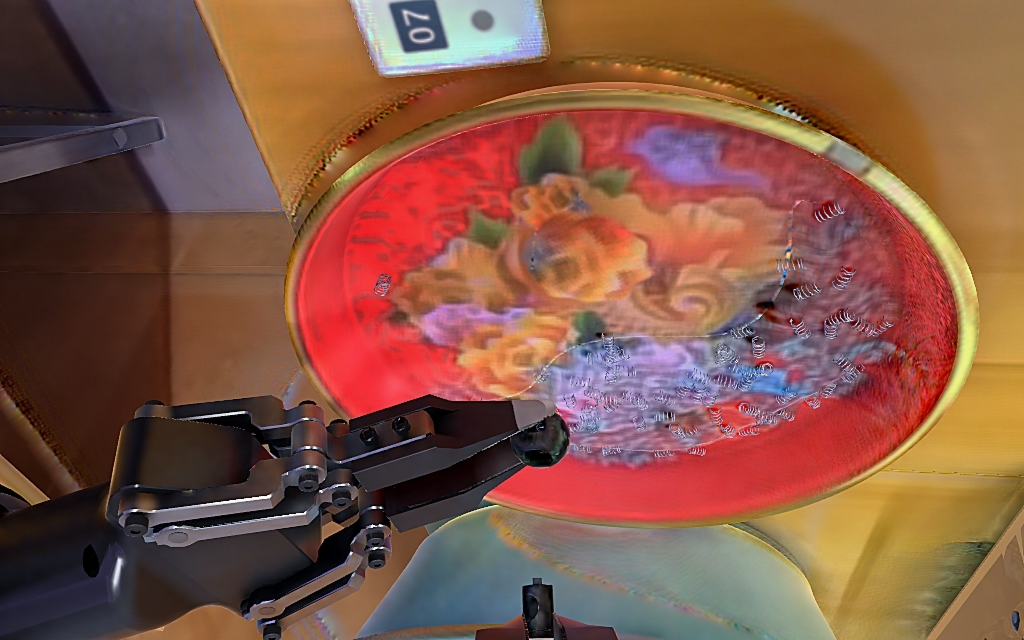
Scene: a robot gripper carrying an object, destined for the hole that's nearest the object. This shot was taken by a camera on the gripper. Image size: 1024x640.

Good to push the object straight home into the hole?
No. Tilt the object's rear end 9 degrees left and 14 degrees towards the camera, pivoting on its leading end. Shift the object 4 mm left and 2 mm away from the camera. Then slide it straight in.

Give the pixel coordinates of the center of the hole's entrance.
[537, 457]

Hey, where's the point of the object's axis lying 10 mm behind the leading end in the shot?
[538, 617]

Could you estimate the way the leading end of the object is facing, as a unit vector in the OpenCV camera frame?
[-0.03, -0.90, 0.43]

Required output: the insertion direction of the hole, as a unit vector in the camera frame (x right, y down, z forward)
[0.12, -0.76, 0.63]

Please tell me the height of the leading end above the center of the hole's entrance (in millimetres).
38

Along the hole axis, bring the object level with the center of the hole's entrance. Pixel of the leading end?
[550, 455]
